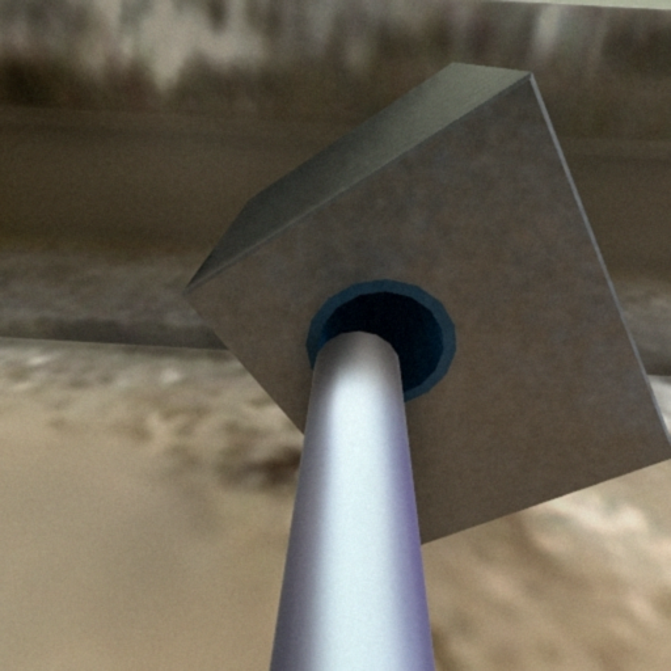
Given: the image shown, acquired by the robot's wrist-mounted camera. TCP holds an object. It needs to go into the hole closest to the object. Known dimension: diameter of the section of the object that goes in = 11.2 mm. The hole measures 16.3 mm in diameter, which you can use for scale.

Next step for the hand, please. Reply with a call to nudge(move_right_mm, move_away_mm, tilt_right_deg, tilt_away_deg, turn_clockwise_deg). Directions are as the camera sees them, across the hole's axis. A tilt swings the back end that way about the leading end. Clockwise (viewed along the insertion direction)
nudge(3.2, -2.2, 0, 0, 0)
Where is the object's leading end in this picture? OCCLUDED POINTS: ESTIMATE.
x=357, y=367
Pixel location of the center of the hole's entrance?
x=380, y=347
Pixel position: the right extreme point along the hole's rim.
x=444, y=345
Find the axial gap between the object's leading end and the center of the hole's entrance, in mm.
1 mm
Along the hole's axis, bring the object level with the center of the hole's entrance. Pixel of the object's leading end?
x=357, y=362
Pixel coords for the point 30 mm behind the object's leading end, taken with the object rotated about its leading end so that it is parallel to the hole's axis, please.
x=357, y=584
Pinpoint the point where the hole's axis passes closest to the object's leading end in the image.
x=381, y=353
